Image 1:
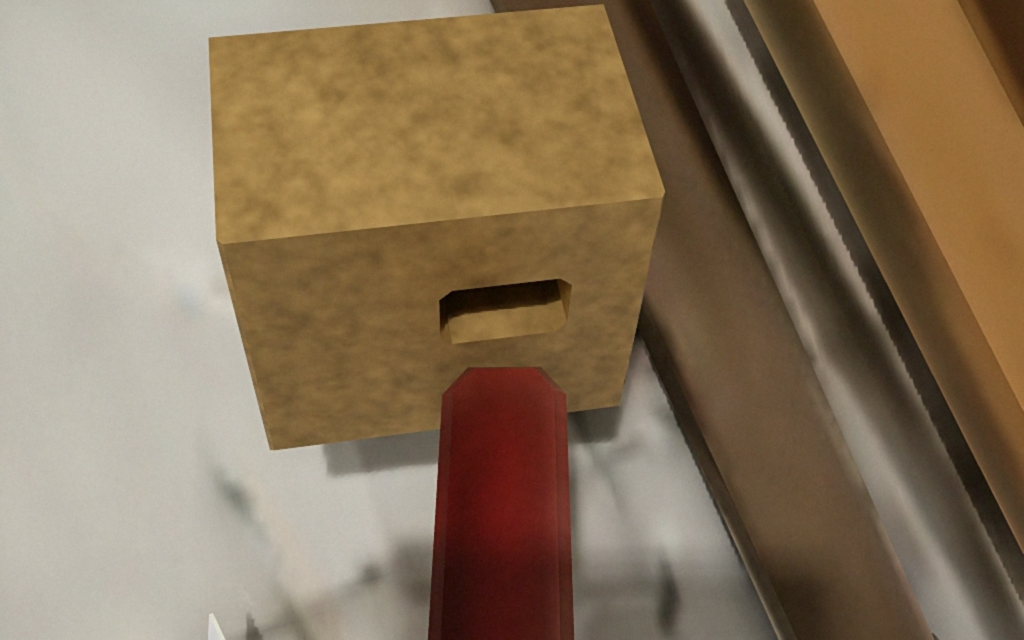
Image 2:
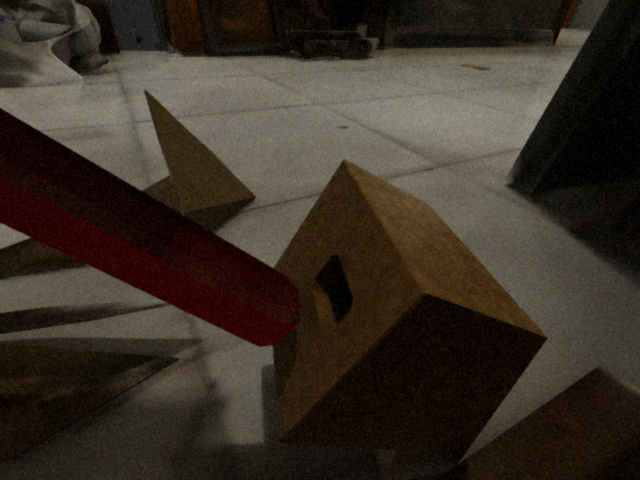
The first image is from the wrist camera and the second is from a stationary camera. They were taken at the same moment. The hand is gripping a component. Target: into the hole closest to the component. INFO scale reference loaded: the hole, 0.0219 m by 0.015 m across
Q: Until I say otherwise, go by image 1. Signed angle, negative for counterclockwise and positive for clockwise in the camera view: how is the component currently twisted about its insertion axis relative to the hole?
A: -2°

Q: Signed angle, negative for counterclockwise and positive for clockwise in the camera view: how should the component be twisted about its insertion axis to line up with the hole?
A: 2°

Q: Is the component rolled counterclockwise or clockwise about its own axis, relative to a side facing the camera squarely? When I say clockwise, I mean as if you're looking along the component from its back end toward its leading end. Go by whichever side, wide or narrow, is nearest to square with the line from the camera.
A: Counterclockwise

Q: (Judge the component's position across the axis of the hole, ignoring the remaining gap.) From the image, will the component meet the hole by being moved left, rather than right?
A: No

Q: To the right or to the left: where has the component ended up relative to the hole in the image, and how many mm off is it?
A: To the left, 2.4 mm

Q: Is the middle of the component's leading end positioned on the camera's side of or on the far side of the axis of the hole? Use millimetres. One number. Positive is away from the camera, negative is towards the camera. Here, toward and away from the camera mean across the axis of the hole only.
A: 13.8

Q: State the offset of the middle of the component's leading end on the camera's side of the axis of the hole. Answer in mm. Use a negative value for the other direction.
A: -13.8

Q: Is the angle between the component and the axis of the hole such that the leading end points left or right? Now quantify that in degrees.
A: Right, 10 deg

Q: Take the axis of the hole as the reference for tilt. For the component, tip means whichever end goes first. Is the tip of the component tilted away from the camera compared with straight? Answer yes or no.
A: yes
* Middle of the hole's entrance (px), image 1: (505, 312)
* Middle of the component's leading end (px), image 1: (505, 385)
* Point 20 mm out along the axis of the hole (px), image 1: (526, 413)
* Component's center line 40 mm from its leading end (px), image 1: (500, 590)
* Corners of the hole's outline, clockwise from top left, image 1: (439, 292), (573, 277), (566, 330), (440, 345)
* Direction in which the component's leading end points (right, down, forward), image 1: [0.01, -0.73, 0.68]
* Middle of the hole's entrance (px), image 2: (330, 292)
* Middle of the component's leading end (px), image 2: (289, 318)
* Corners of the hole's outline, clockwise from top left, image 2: (335, 250), (355, 304), (324, 340), (310, 284)
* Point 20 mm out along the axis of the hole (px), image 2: (266, 272)
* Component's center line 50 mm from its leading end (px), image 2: (123, 228)
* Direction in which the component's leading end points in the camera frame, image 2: [0.79, 0.52, 0.33]
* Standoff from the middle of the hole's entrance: 5.6 mm
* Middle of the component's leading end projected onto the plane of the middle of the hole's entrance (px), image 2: (305, 322)
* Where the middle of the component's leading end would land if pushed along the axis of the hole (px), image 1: (500, 359)

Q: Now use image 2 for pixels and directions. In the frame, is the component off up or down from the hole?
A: down

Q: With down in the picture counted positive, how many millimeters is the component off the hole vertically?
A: 10.2 mm
